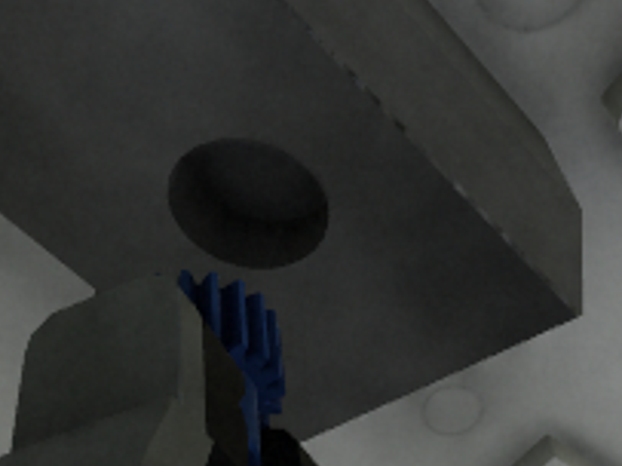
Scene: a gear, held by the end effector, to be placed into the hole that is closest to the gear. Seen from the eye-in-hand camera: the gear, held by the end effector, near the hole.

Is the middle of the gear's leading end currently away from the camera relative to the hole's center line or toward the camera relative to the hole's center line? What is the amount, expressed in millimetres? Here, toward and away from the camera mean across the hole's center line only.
5.8 mm toward
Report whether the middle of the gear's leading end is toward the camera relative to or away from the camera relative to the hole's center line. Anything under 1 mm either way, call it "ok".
toward
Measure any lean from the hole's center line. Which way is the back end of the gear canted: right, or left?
It's canted right.
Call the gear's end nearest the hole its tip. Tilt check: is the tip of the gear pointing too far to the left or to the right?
left
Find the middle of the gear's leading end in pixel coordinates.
x=189, y=334
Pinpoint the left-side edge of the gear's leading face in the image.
x=100, y=320
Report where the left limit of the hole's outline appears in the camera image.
x=168, y=178
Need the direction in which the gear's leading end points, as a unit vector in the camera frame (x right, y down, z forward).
[-0.08, -0.72, 0.69]
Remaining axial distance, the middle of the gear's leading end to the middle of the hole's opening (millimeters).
32.7 mm
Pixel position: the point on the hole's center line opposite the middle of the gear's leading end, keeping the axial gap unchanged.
x=191, y=366
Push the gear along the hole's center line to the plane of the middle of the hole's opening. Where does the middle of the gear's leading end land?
x=247, y=175
